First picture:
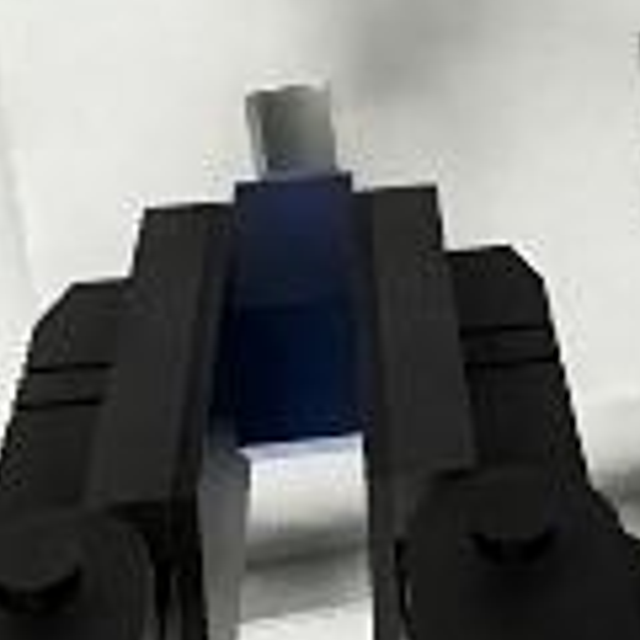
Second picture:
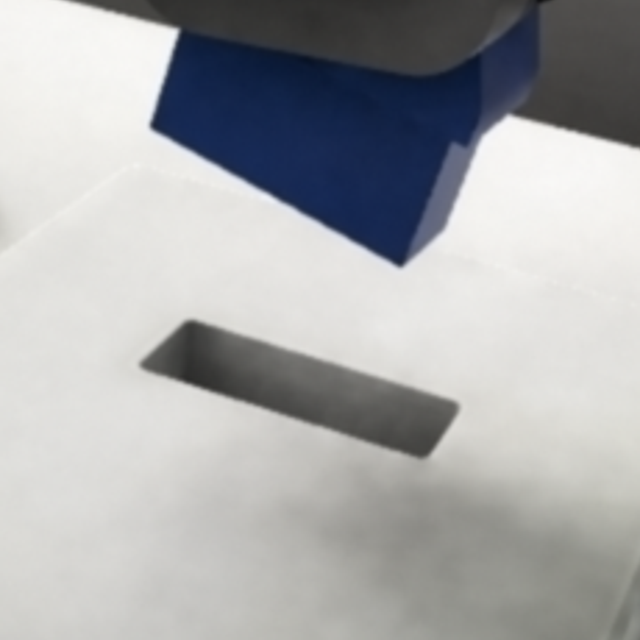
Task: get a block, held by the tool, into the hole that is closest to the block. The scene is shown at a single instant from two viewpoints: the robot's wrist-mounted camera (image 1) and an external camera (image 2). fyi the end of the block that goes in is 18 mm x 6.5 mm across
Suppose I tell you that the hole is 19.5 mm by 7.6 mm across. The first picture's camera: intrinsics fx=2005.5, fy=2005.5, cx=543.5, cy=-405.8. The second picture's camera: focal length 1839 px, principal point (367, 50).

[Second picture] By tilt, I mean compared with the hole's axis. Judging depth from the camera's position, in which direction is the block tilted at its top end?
Toward the camera's position
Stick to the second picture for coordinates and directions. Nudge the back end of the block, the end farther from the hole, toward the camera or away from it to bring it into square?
Away from it
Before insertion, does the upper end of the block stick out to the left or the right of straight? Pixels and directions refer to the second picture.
right
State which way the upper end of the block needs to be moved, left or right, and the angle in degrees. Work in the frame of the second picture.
Left, 11 degrees
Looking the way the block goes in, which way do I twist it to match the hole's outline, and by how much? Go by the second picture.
Counterclockwise, 4°
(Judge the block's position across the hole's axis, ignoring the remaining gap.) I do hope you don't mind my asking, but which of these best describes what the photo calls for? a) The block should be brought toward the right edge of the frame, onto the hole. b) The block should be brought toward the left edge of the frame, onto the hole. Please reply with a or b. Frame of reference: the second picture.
a
